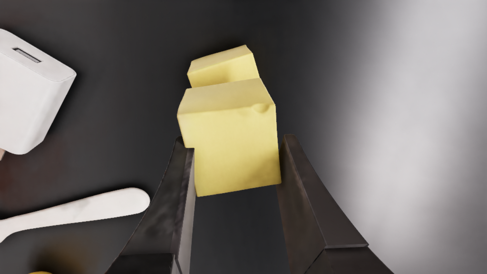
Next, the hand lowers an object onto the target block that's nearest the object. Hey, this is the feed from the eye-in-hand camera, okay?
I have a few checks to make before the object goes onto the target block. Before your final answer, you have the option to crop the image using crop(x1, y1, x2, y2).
crop(110, 0, 310, 200)
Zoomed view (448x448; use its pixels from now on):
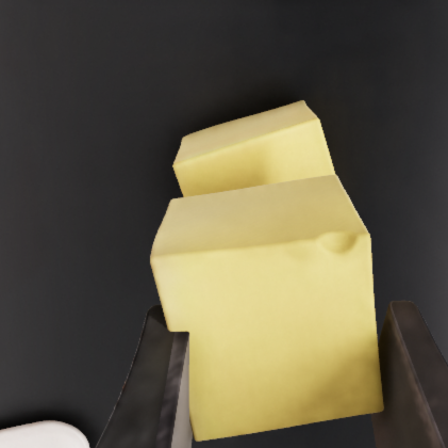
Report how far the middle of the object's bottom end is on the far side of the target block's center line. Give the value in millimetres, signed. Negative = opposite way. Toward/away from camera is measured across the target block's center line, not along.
6
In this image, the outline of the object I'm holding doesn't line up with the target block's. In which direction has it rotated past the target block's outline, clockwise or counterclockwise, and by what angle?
Clockwise, 7°.
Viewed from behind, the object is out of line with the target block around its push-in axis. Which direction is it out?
Clockwise
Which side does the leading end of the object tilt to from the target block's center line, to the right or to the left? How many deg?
0°
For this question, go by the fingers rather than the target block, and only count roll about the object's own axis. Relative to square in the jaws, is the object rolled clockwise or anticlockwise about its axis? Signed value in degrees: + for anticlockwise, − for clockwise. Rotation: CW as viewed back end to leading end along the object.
10
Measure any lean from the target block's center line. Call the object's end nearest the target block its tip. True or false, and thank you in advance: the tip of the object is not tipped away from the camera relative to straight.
True
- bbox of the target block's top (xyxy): [170, 118, 358, 301]
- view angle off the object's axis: 22°
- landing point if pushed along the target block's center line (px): (265, 241)
